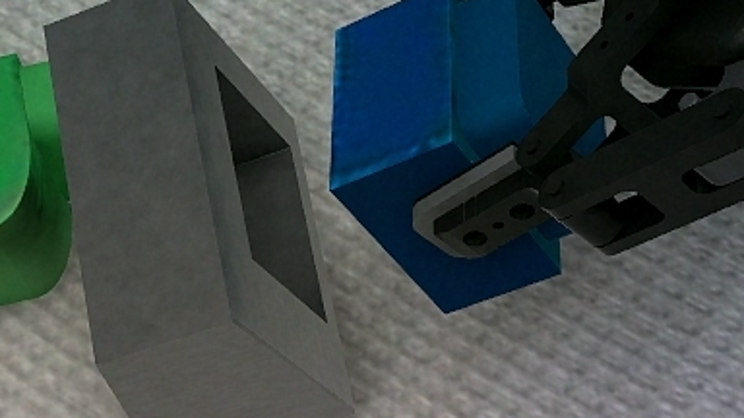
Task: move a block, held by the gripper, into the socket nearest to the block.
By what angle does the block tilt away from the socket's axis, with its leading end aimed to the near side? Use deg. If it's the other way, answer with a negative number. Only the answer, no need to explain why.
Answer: -11.8

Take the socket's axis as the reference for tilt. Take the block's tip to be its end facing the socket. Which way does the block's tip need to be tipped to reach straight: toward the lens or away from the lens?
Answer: Toward the lens, by 11.8°.

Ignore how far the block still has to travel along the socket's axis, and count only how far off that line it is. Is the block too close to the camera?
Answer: Yes.

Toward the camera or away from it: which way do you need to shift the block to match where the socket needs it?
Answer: Away

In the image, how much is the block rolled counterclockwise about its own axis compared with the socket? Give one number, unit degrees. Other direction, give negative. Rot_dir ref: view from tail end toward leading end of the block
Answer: -20.0

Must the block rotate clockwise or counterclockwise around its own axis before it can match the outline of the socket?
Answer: counterclockwise

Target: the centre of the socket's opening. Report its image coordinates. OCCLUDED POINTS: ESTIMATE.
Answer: [272, 198]

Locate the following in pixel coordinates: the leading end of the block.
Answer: [390, 173]

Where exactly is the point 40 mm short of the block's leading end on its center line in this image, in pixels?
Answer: [512, 124]

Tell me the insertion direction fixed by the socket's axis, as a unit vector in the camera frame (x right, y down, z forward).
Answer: [-0.92, 0.29, 0.28]

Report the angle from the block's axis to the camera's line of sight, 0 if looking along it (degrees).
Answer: 67.5°

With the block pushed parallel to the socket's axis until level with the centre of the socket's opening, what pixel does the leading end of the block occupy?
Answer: [259, 216]

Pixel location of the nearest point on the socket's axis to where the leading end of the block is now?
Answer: [398, 156]
